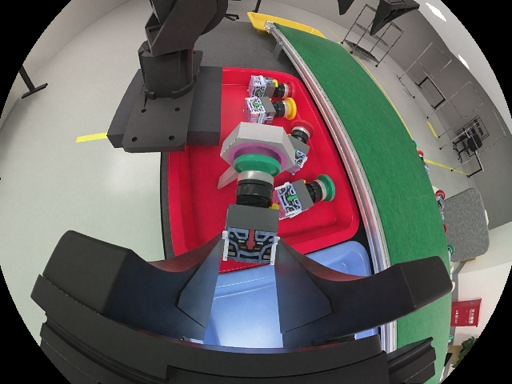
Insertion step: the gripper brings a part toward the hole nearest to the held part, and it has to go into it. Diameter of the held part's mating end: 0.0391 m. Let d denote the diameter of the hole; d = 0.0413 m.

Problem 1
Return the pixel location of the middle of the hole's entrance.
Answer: x=257, y=160
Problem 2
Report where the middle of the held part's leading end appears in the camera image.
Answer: x=257, y=161
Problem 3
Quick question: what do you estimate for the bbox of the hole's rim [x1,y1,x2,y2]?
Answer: [233, 146, 281, 172]
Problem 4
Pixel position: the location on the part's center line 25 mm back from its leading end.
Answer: x=254, y=190
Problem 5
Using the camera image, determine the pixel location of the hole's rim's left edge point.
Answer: x=233, y=157
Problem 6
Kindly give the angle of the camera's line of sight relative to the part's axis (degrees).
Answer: 66
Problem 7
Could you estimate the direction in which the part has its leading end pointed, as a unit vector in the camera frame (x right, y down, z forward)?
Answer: [0.10, -0.96, 0.25]
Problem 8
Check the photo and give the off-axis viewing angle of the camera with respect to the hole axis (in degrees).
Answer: 57
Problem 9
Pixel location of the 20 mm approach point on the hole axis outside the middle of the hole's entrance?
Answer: x=254, y=181
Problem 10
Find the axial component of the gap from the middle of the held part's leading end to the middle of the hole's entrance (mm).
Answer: 3.1
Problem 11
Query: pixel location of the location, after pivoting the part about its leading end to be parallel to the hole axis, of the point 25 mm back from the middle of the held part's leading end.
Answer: x=254, y=188
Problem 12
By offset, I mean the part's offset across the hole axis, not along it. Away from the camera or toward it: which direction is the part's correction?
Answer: Away from the camera.
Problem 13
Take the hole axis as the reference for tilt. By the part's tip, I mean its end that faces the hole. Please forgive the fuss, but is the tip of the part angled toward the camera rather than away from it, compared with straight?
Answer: Yes
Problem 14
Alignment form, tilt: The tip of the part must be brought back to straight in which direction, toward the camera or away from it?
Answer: The tip must be brought back 8° away from the camera.
